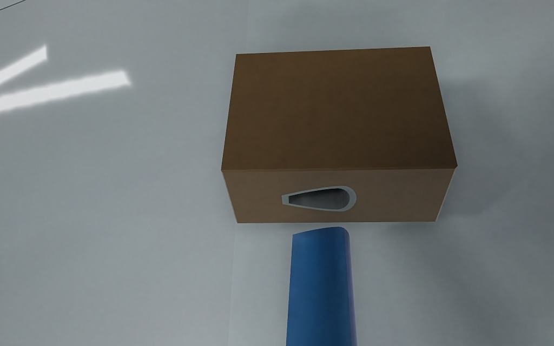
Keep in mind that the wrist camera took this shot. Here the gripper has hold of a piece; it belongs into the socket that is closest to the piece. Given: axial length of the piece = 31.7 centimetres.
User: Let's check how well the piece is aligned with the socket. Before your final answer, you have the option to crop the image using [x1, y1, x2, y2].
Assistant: [200, 106, 440, 346]
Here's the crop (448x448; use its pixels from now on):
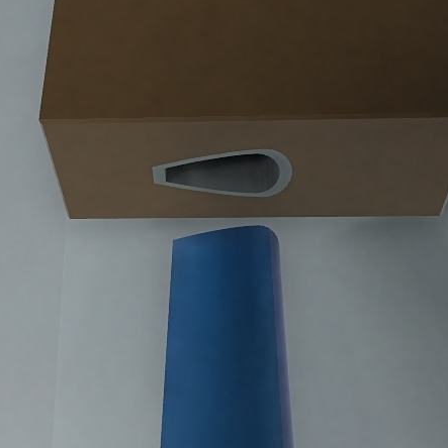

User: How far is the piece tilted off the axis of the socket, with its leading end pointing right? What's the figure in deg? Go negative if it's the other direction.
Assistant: +1

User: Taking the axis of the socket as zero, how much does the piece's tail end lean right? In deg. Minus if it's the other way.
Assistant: -1

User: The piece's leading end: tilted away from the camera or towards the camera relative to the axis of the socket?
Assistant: Away

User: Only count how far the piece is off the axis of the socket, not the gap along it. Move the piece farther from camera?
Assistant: Yes

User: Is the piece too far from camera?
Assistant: No

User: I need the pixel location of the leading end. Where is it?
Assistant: (226, 247)

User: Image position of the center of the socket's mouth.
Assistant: (222, 174)

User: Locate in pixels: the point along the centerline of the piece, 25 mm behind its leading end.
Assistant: (227, 423)

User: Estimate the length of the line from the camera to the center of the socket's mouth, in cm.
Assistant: 11.8 cm

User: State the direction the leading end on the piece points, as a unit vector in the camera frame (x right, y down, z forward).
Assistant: [0.07, -0.60, 0.80]

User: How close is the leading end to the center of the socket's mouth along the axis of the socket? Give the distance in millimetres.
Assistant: 11.8 mm

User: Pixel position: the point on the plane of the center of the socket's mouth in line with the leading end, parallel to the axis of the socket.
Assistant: (224, 167)

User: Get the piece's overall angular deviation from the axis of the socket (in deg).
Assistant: 17°
